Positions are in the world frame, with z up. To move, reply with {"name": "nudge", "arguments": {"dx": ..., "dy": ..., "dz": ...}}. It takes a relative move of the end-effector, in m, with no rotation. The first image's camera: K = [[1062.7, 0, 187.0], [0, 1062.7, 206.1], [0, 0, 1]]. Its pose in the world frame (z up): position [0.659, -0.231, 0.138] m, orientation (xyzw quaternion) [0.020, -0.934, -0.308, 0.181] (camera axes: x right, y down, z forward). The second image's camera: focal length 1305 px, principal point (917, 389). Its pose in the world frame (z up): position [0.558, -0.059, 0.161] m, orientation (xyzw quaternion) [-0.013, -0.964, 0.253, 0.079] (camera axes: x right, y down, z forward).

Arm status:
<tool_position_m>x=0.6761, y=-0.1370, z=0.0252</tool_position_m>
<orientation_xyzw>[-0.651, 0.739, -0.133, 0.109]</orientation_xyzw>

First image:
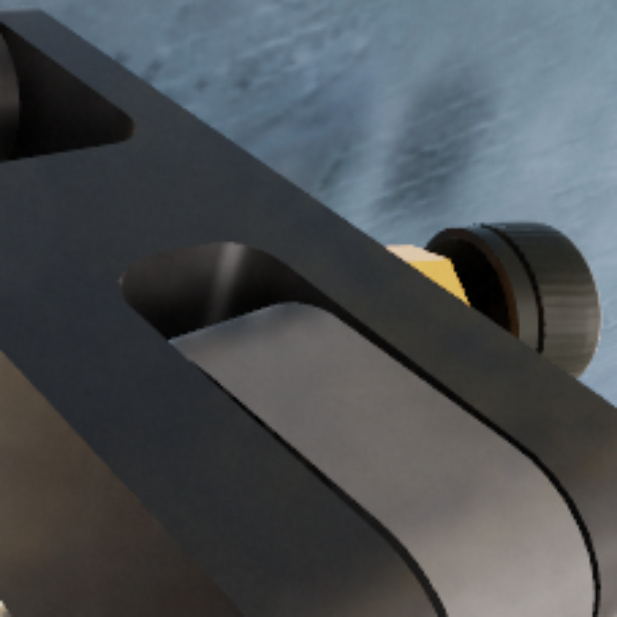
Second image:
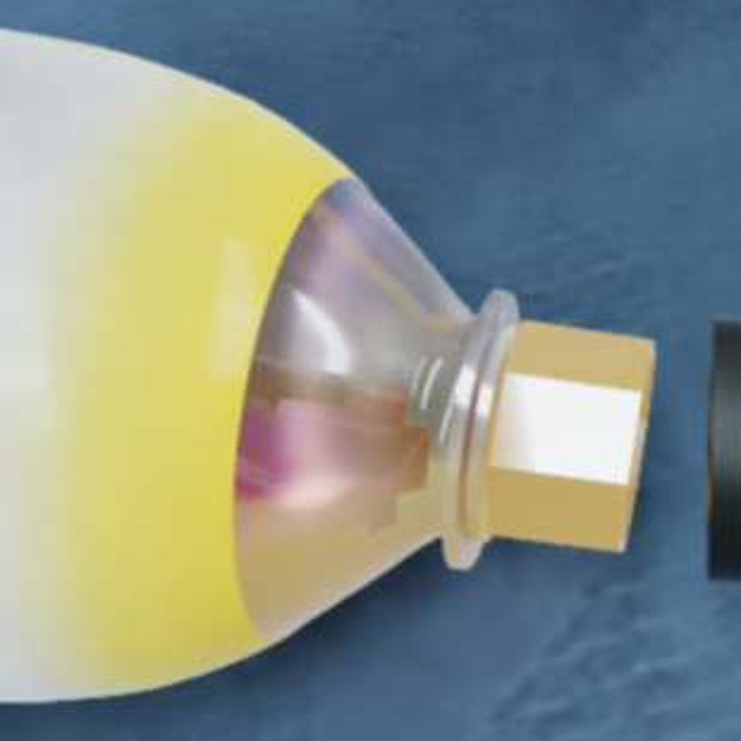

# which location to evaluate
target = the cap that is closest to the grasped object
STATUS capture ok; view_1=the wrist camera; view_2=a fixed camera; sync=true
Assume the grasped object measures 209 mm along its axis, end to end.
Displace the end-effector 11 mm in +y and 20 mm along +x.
{"name": "nudge", "arguments": {"dx": 0.0200, "dy": 0.0110, "dz": 0.0000}}

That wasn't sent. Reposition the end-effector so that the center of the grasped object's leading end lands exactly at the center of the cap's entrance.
{"name": "nudge", "arguments": {"dx": -0.0075, "dy": 0.0001, "dz": 0.0001}}

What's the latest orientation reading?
[-0.651, 0.739, -0.133, 0.109]
